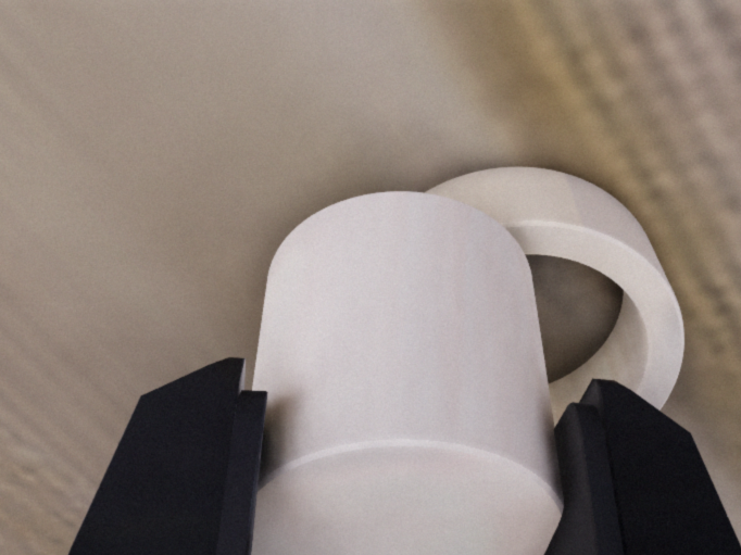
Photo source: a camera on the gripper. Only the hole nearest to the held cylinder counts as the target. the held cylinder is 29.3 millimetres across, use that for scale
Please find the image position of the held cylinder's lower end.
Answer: [399, 294]
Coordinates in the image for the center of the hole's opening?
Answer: [518, 367]
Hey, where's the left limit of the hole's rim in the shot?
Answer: [389, 382]
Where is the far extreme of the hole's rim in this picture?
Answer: [526, 461]
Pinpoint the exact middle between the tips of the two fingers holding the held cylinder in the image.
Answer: [405, 422]
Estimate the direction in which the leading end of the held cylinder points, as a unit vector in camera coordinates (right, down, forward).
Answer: [-0.01, -0.72, 0.70]
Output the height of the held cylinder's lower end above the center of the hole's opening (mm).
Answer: 5.9
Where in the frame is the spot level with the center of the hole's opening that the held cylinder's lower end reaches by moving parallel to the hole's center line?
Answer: [399, 266]
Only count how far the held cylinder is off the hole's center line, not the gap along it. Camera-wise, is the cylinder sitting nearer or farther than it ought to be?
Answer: nearer
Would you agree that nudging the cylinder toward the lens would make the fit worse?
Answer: Yes
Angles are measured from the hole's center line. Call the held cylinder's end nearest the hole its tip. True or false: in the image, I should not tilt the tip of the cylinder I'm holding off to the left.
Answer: False
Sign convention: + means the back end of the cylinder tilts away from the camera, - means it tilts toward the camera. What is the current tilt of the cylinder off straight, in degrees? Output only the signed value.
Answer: +11
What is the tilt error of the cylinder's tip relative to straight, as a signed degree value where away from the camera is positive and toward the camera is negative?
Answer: -11°
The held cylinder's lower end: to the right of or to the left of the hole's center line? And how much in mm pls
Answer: 12.8 mm left
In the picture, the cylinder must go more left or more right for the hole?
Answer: More right
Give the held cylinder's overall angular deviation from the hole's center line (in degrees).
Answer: 11
